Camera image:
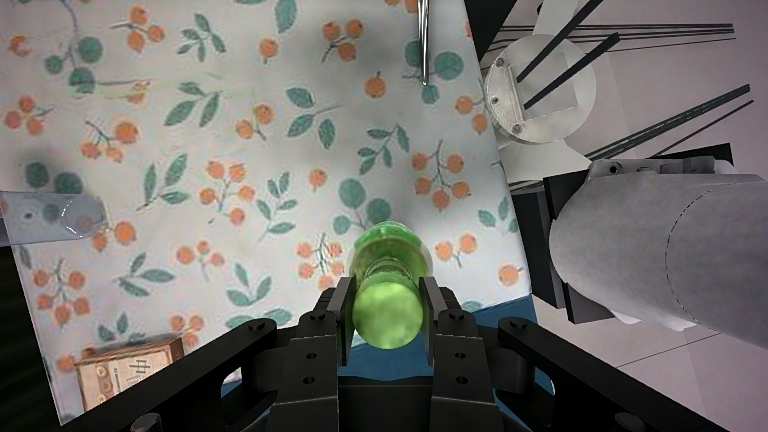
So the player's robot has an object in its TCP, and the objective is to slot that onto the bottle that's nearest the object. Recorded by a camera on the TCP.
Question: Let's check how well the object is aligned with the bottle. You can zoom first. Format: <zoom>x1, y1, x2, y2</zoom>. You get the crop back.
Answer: <zoom>330, 240, 440, 350</zoom>
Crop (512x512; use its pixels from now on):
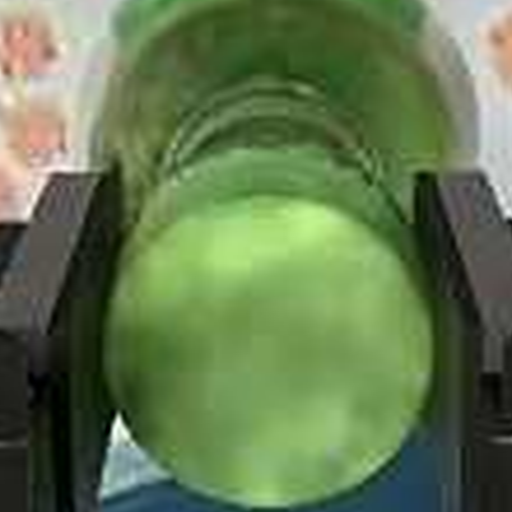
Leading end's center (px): (269, 282)
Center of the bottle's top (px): (271, 225)
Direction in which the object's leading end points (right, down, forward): [0.02, -0.13, 0.99]
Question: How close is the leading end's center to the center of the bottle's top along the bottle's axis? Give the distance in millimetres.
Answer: Hard to tell from nearly end-on: about 14 to 33 mm. A side view would help.
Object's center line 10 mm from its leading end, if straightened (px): (268, 312)
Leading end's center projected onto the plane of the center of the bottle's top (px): (271, 226)
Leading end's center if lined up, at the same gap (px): (269, 281)
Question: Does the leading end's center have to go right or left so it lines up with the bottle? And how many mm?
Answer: 0.1 mm left
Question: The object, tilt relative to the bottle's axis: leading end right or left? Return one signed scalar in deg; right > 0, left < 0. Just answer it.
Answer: 0
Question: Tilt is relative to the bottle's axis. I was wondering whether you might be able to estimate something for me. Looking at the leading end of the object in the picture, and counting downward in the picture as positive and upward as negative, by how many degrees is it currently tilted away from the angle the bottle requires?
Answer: -7°
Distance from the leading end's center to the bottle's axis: 0.2 mm
